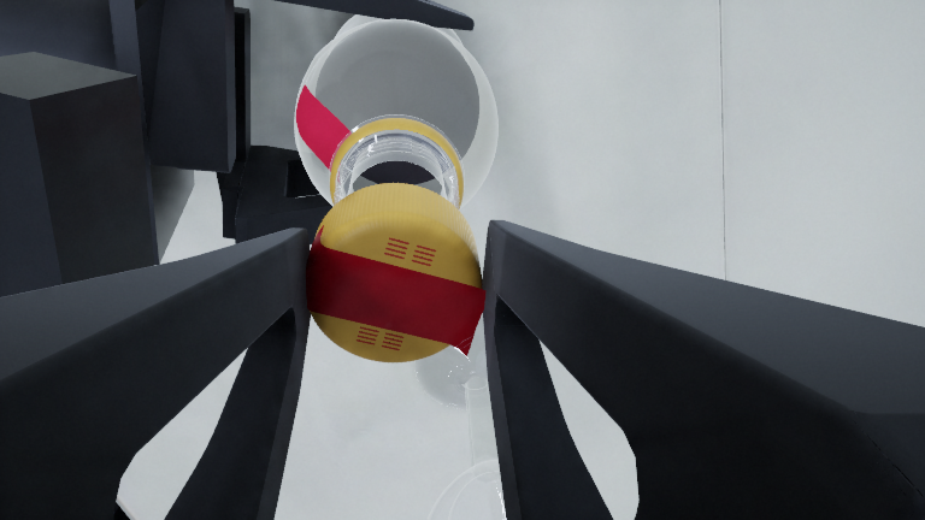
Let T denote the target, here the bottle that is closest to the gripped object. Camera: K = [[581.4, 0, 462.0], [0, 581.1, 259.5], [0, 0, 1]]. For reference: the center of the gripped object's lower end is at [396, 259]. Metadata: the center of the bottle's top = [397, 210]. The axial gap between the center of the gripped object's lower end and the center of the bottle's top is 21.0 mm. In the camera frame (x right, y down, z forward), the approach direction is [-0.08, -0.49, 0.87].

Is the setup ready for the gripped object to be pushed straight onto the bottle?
Yes. It's lined up and straight, so push it straight on.
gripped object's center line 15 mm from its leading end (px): [394, 304]
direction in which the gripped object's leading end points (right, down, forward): [-0.08, -0.48, 0.87]
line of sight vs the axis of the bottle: 24.2°
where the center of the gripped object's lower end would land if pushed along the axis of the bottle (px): [397, 211]
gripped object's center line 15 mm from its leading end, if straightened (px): [394, 304]
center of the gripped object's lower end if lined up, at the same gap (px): [395, 257]
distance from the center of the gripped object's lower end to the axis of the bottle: 0.4 mm
